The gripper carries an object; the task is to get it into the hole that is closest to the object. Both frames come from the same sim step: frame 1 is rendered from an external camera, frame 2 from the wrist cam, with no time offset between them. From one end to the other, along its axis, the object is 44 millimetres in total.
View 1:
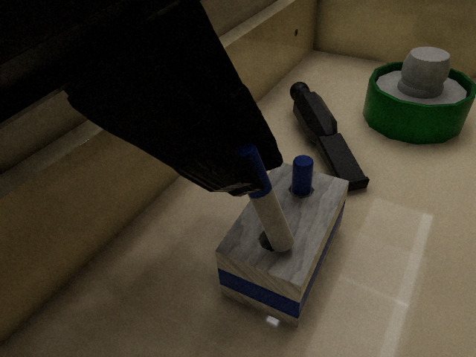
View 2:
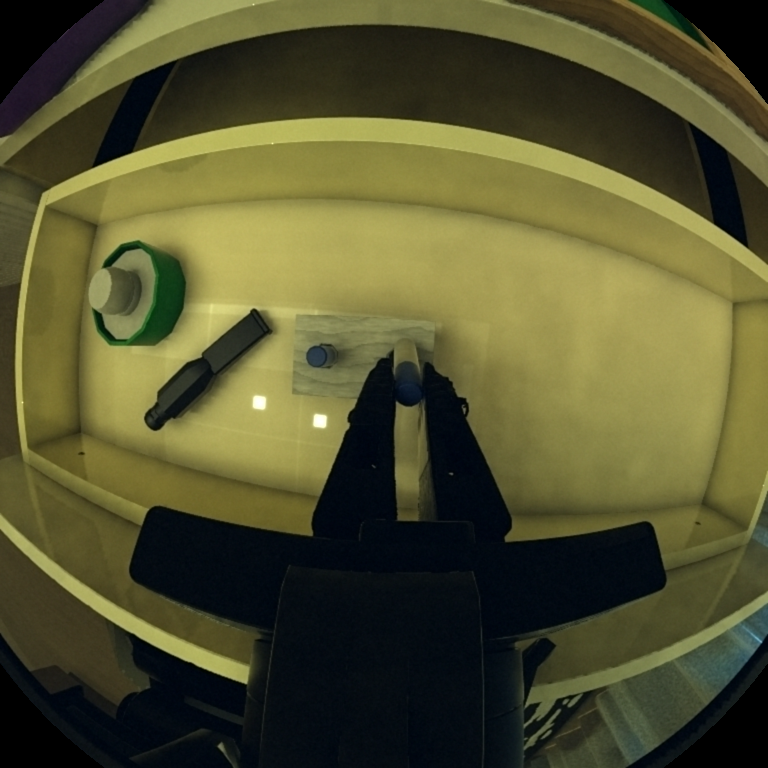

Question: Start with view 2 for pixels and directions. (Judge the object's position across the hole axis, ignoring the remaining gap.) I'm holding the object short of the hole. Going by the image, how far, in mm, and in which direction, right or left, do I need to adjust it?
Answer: 2.6 mm, left
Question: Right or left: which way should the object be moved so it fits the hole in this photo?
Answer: left
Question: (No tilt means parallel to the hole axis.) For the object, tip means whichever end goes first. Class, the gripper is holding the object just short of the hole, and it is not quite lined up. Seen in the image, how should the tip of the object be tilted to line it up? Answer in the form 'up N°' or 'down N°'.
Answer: down 20°
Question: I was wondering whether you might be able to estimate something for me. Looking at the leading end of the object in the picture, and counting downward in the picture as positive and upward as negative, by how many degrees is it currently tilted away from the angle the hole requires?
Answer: -20°
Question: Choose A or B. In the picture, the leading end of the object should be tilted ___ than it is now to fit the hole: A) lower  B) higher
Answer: A
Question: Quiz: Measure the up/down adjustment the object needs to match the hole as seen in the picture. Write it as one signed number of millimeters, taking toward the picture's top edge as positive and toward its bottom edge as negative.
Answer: -5.4 mm
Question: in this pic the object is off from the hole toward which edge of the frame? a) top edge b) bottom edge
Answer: a
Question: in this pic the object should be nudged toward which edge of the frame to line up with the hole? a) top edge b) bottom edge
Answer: b
